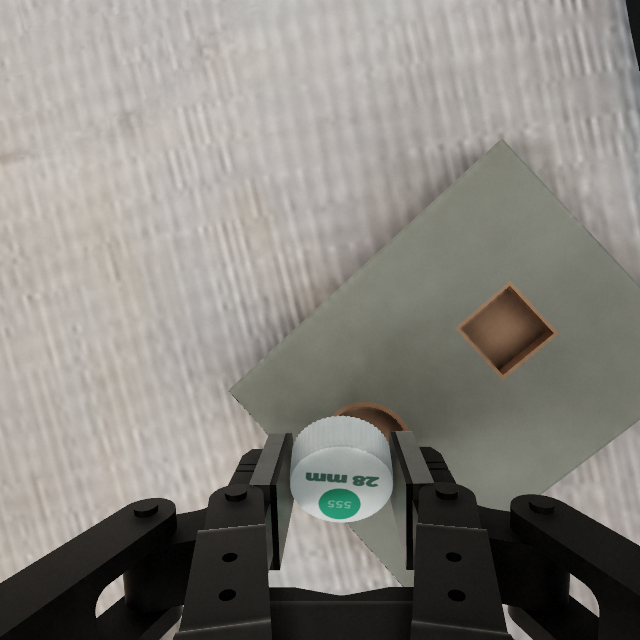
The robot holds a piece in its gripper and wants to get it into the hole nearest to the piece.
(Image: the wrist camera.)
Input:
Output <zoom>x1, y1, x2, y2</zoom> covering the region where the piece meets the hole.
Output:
<zoom>200, 300, 430, 530</zoom>
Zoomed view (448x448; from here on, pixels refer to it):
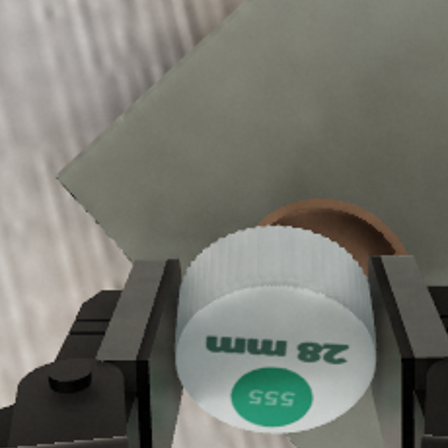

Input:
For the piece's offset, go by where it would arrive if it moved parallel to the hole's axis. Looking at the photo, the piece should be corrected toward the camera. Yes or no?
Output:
No

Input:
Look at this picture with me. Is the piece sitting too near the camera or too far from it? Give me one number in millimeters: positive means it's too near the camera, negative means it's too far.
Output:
+7.3 mm

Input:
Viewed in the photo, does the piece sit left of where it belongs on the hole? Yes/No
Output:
Yes

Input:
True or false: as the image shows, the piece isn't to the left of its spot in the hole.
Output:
False

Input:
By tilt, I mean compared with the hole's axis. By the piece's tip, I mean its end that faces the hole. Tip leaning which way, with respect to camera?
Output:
Toward the camera.

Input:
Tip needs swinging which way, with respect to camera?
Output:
Away from the camera.

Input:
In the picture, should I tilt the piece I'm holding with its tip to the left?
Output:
No
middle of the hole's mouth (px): (322, 289)
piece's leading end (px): (274, 302)
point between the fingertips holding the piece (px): (274, 333)
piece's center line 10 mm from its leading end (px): (275, 347)
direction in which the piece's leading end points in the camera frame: [0.03, -0.44, 0.90]
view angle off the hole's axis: 20°
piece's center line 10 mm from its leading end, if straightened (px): (267, 326)
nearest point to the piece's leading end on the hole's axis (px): (311, 357)
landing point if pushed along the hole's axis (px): (292, 243)
